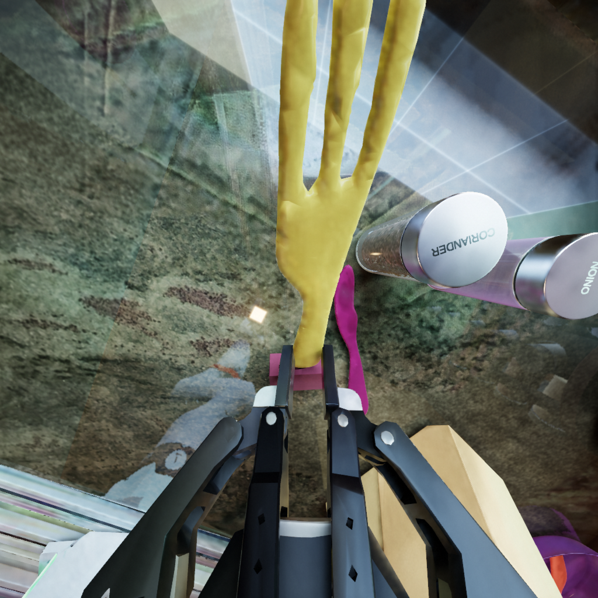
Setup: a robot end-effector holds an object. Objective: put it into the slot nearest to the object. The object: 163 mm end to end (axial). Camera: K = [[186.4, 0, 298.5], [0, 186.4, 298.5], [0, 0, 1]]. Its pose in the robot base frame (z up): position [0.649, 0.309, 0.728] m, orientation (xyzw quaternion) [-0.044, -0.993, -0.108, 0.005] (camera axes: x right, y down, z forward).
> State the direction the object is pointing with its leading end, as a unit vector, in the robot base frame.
[0.07, 0.75, -0.66]
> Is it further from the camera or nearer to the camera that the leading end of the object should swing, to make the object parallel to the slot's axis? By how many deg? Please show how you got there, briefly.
If it were straight, the object would be seen about 25° from end-on
It's seen about 17° from end-on
Its rear end leans 25 - 17 = 8° nearer to the camera, so its leading end points further from the camera
Answer: nearer, 8°
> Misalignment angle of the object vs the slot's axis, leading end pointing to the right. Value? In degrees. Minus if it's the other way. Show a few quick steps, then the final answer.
Leading end at (304, 366)
50 mm back along its center line: (307, 340)
If it were straight, that would be at (310, 330)
The difference has a component of 2.0 px to the left
At about 1.64 px/mm, that's 2.0 / 1.64 = 1.2 mm
Its rear end leans asin(1.2 / 50) = 1° that way, so its leading end points to the right
Answer: +1
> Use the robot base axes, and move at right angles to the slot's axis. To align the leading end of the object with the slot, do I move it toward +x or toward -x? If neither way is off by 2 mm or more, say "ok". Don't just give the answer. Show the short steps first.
Move to the right ≈ -8.8 mm, along [-0.98, 0.20, 0.09]
Move further from the camera ≈ -0.3 mm, along [-0.18, -0.52, -0.84]
x: -8.8 × -0.98 + -0.3 × -0.18 = 8.7 mm
Answer: +x
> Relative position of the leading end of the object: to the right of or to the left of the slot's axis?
right
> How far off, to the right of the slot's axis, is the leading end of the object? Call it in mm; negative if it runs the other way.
+8.8
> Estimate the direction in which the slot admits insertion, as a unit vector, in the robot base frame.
[0.12, 0.83, -0.54]
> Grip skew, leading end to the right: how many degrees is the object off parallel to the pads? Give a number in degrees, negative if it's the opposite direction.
-4
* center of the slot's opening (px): (293, 366)
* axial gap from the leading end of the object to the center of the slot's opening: 1.7 mm
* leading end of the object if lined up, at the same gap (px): (293, 365)
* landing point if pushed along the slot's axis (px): (304, 367)
